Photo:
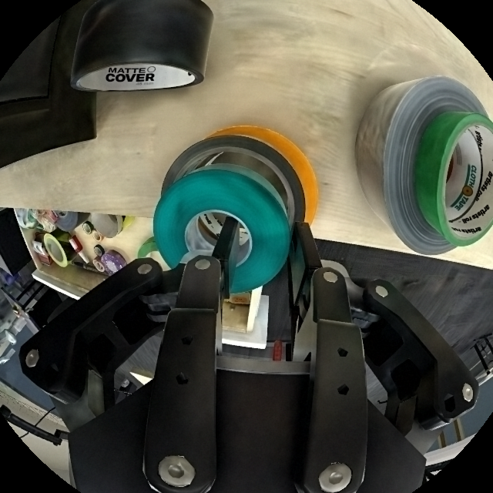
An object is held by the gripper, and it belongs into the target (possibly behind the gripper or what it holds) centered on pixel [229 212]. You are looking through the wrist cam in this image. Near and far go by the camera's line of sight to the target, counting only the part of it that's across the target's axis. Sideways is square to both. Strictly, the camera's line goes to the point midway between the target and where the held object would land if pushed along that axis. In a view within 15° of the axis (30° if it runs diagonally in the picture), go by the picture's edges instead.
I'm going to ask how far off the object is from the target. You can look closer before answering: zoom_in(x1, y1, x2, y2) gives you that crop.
zoom_in(90, 90, 330, 330)
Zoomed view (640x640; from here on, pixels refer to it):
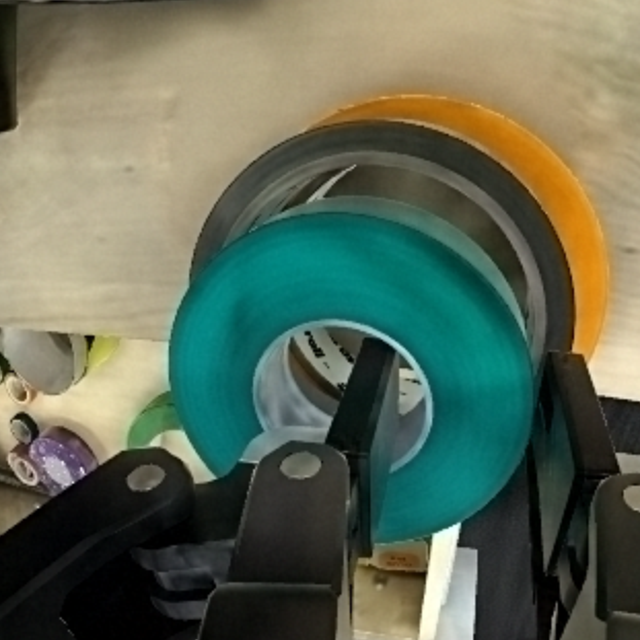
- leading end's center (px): [359, 361]
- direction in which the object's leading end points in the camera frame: [0.09, -0.52, 0.85]
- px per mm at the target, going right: 4.3
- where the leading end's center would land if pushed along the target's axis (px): [369, 341]
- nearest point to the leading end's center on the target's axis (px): [362, 345]
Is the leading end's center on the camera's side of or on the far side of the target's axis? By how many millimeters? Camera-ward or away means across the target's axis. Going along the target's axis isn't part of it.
3.7 mm to the far side
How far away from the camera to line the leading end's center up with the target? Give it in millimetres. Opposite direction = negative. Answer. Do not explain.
-3.7
